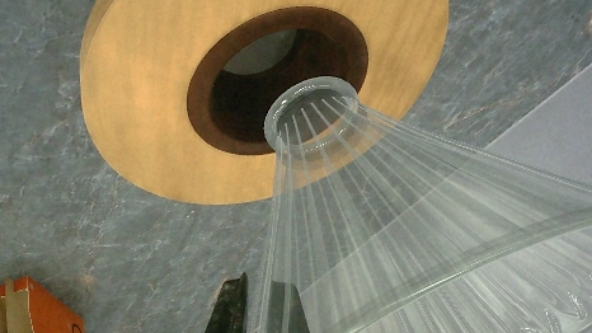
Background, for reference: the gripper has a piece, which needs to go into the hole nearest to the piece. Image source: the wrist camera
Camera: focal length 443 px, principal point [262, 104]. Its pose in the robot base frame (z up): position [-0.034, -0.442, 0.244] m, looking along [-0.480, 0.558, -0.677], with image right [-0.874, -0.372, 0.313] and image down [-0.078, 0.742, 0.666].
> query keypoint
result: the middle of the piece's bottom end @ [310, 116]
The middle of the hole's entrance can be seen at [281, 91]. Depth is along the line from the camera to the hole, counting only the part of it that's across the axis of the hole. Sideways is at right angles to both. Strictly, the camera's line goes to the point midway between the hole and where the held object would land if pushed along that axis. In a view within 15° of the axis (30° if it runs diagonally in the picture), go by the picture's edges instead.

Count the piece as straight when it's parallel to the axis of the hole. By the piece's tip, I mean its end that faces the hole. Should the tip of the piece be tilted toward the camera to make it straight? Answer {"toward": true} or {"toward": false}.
{"toward": true}
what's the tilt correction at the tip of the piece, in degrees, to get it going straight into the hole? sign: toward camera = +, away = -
+3°
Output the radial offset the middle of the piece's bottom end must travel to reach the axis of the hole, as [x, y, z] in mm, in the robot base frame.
[11.8, -5.3, 0.0]
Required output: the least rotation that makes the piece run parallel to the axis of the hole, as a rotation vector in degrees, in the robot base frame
[-3, -2, 0]
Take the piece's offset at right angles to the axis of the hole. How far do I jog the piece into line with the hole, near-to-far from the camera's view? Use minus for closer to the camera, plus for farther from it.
-12 mm
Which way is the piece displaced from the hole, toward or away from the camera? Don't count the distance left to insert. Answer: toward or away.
away
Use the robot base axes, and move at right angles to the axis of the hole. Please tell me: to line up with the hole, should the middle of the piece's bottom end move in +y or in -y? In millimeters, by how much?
-y, 5 mm
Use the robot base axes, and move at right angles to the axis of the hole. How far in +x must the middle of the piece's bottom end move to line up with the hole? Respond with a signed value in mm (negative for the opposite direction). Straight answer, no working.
+12
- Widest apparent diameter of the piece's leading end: 101 px
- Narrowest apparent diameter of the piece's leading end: 67 px
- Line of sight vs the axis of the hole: 47°
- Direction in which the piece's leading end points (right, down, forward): [-0.30, -0.62, 0.72]
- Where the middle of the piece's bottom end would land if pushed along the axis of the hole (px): [305, 105]
